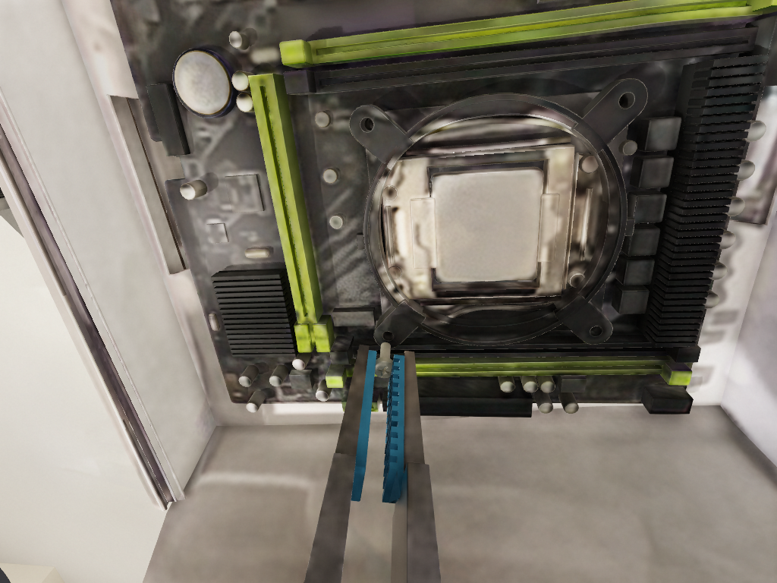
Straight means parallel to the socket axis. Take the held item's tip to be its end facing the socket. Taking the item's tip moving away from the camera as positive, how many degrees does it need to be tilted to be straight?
5°

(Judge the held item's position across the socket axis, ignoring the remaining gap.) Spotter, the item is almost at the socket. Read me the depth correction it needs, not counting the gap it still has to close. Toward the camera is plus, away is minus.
+3.3 mm

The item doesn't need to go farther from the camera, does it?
No, it doesn't.

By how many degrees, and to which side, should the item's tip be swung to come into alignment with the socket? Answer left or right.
5 degrees, right

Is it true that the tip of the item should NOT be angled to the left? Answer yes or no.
yes

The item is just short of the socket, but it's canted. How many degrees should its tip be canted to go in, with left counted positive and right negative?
-5°
